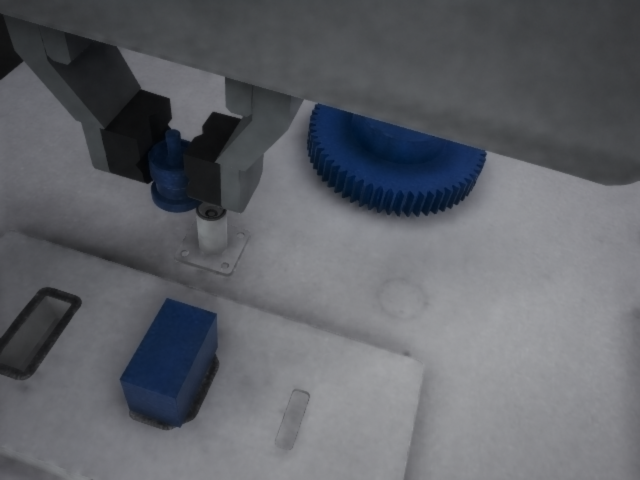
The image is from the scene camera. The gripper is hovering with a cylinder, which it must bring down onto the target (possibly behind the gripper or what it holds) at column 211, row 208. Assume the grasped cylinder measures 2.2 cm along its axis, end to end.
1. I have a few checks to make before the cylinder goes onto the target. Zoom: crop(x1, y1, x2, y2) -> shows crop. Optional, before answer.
crop(110, 100, 270, 260)
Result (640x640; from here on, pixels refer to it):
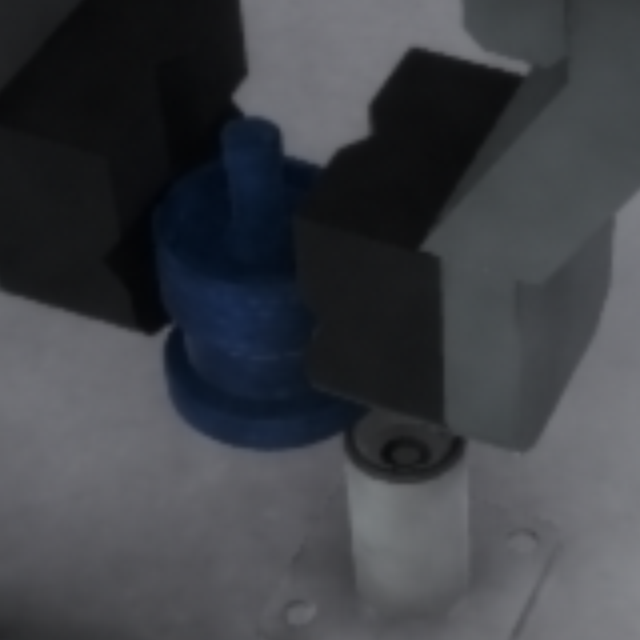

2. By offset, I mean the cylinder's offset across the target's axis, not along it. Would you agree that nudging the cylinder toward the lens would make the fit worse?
No

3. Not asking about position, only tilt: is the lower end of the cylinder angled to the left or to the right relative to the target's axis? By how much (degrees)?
0.2° left

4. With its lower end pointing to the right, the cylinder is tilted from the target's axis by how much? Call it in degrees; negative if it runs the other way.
-0.2

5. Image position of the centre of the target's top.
(405, 432)

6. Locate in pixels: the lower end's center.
(276, 380)

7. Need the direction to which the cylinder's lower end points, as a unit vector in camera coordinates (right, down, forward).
[-0.12, 0.63, 0.76]

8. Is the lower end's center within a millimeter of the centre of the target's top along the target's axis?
yes

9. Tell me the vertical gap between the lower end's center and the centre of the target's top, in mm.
0.1

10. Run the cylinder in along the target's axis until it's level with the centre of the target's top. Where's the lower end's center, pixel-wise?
(276, 381)

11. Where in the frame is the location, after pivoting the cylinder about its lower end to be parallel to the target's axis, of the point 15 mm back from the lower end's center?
(257, 217)
